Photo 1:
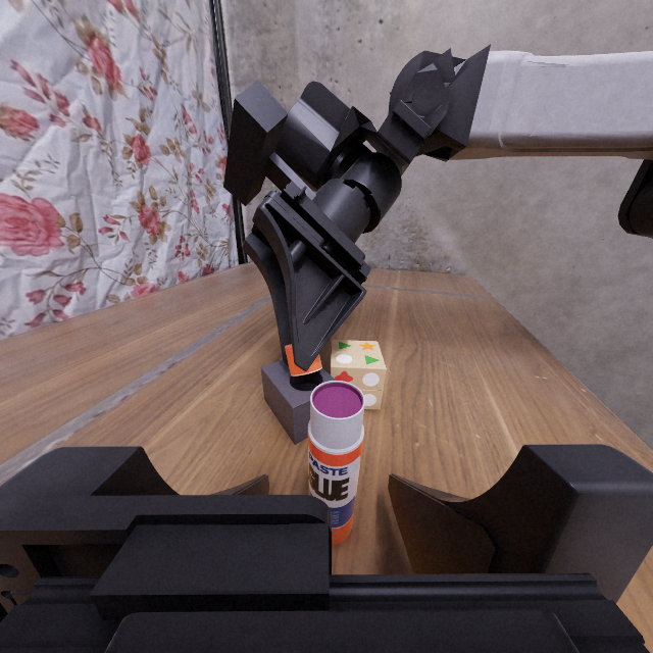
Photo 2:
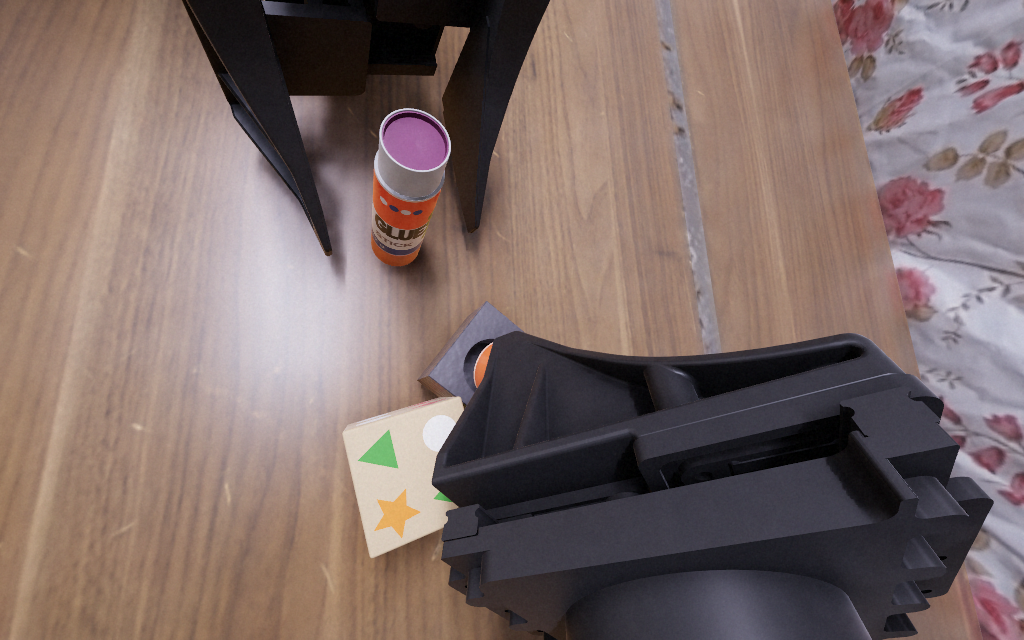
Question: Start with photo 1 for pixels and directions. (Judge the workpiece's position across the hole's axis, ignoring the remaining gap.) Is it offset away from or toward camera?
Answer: Away
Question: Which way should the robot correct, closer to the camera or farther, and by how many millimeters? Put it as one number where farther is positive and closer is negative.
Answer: -0.7 mm
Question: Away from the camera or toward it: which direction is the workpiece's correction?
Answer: Toward the camera.
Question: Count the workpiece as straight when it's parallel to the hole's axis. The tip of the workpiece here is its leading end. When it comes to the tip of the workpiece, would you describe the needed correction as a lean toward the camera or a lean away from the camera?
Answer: Away
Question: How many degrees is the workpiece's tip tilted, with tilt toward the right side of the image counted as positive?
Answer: 11.4°
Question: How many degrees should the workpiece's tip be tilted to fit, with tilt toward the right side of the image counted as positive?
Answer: -11.4°
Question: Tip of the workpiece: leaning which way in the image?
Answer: Right
